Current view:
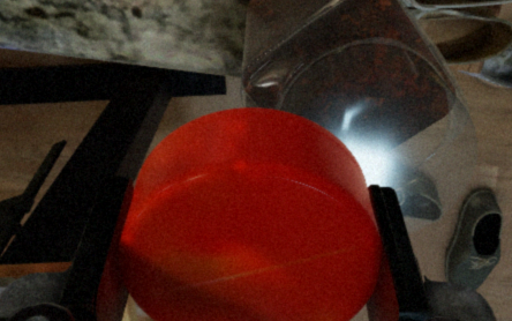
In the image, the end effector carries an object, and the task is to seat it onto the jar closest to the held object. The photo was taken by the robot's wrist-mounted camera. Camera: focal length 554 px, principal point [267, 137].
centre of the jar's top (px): [378, 163]
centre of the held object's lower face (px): [251, 205]
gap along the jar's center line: 12 mm
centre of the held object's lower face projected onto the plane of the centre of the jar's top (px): [252, 180]
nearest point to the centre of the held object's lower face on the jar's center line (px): [386, 188]
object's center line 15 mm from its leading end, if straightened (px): [249, 244]

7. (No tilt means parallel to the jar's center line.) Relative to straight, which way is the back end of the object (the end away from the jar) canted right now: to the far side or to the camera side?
Far side

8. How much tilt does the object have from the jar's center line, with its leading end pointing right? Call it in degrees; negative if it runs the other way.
+1

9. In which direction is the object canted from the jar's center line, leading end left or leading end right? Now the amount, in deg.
1° right
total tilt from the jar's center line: 5°
